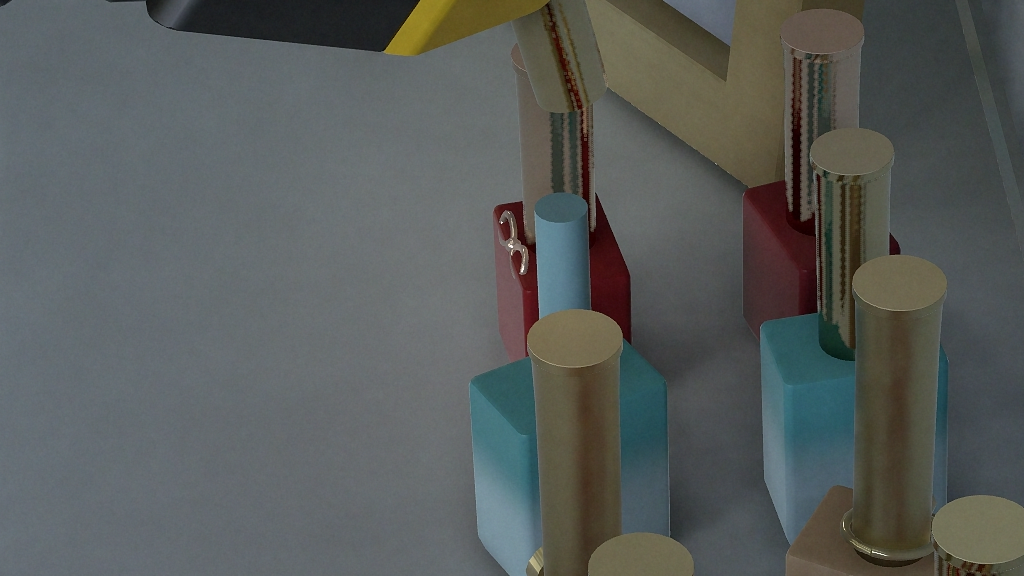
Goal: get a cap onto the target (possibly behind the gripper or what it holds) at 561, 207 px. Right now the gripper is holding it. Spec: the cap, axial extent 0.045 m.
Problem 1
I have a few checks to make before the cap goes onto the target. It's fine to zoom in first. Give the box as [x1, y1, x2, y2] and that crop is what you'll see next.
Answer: [360, 0, 750, 390]
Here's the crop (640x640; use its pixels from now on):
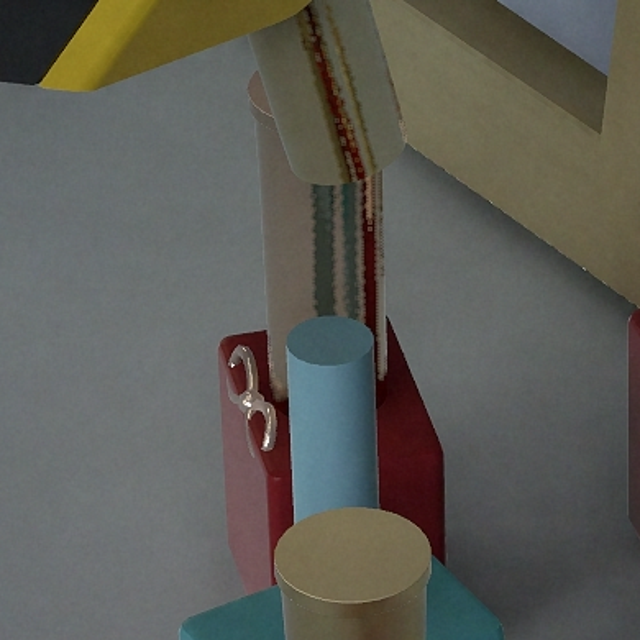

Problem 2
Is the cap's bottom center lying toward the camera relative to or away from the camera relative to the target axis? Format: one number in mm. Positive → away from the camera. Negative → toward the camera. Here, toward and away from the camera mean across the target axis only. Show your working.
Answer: Bottom at (348, 148), target at (329, 340)
Gap along the axis ≈ 27.2 mm
Pushed straight on, it lands at (356, 365)
Its miss has a component of 26.2 px toward the camera
Scale that way ≈ 5.41 px/mm
Offset = 26.2 / 5.41 = 4.8 mm
Final answer: -4.8

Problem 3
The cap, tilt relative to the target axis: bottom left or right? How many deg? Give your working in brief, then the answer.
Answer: Bottom at (348, 148)
10 mm back along its center line: (323, 69)
If it were straight, that would be at (345, 65)
The difference has a component of 21.6 px left
At about 9.87 px/mm, that's 21.6 / 9.87 = 2.2 mm
Its top leans asin(2.2 / 10) = 13° that way, so its bottom points right
Final answer: right, 13 deg

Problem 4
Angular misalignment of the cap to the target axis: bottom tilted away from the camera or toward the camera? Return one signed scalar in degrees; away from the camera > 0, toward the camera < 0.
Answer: 1

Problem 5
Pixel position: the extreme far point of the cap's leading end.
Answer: (346, 114)

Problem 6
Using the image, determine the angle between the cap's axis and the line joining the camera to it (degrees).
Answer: 57 deg

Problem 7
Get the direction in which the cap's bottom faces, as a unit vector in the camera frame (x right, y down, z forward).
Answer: [0.26, 0.77, 0.59]
